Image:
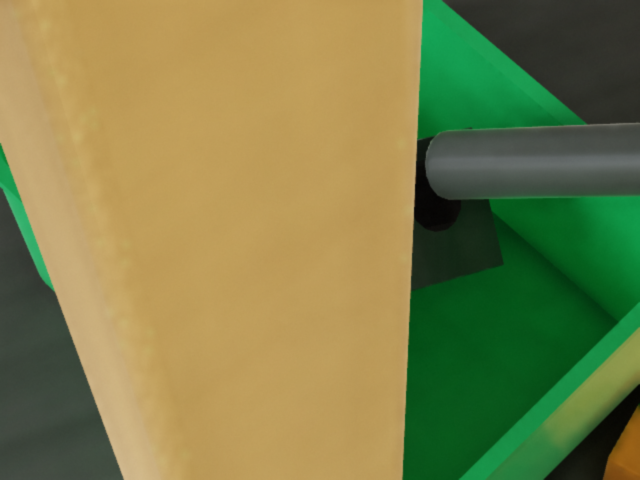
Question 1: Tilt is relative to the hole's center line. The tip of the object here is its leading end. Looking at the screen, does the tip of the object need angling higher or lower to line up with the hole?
Lower
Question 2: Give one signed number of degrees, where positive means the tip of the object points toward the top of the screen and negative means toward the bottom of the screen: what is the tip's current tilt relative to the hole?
9
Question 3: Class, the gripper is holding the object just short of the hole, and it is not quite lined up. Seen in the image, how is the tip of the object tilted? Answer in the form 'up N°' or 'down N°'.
up 9°
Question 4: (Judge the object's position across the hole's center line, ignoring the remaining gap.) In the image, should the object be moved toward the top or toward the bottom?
Bottom
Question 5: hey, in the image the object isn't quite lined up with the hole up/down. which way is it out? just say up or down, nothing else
up
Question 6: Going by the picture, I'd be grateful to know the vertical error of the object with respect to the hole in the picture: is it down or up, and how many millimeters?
Up, 6 mm
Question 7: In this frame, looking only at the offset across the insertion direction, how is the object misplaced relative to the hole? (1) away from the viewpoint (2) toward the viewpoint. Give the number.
2
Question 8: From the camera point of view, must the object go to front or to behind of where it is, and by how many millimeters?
To behind, 1 mm
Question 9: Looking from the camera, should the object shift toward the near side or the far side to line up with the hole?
Far side
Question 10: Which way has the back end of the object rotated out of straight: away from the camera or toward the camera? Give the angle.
Away from the camera, 10°
